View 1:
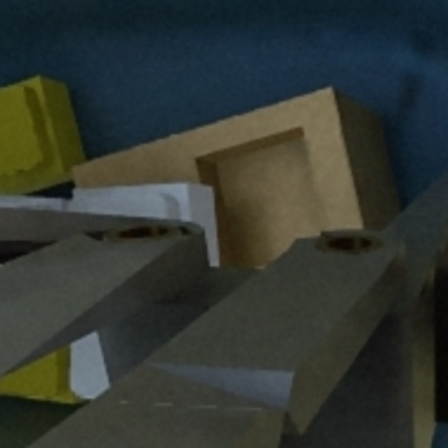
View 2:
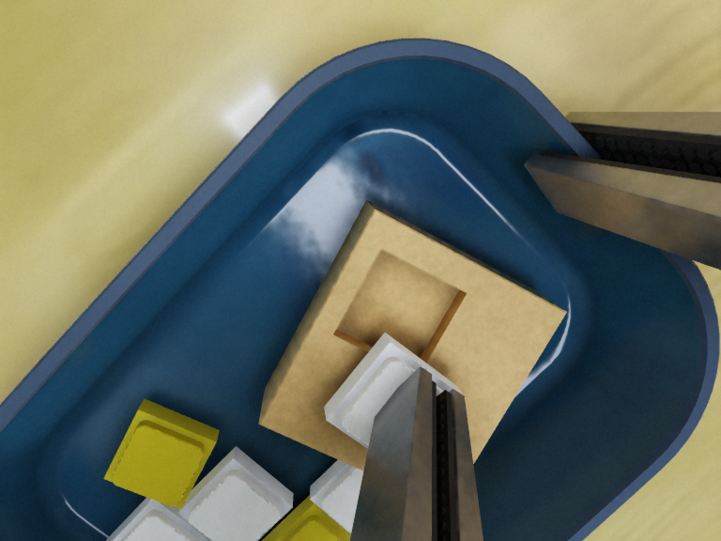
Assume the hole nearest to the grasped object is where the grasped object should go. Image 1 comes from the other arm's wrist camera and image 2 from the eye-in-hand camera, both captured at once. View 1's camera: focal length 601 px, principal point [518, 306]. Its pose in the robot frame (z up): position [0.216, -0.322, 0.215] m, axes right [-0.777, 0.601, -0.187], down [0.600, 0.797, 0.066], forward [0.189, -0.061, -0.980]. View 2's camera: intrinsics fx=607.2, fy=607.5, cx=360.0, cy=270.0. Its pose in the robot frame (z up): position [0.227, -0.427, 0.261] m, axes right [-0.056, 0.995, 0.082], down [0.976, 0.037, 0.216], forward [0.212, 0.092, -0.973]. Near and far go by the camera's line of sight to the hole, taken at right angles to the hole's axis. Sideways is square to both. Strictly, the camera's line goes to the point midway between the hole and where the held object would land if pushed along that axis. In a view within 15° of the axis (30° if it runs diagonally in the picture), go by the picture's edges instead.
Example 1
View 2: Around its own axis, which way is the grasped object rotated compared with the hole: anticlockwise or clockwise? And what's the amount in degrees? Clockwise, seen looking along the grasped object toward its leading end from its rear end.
Clockwise, 10.5 degrees

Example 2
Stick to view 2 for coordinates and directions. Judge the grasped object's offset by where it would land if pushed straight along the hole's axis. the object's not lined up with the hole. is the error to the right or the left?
to the left

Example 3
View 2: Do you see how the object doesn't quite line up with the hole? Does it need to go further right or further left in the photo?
It needs to go further right.

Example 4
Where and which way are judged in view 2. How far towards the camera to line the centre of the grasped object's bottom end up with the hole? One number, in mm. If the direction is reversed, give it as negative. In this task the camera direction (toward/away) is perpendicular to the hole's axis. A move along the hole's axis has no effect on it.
21.4
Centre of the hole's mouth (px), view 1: [261, 202]
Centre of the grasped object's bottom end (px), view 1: [163, 251]
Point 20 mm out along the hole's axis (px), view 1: [209, 193]
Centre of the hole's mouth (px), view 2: [400, 314]
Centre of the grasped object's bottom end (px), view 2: [391, 396]
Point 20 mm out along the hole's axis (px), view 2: [409, 333]
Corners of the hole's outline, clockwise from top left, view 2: [380, 248], [466, 293], [418, 376], [333, 334]
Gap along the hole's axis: 10.4 mm
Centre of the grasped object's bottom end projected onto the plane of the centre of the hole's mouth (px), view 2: [387, 383]
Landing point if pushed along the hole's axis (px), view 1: [192, 252]

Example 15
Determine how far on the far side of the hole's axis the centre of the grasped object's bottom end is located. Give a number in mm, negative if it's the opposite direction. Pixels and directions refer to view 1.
19.8

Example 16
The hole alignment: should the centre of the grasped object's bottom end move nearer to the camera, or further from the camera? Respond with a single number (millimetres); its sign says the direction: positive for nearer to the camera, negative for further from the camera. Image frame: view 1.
19.8
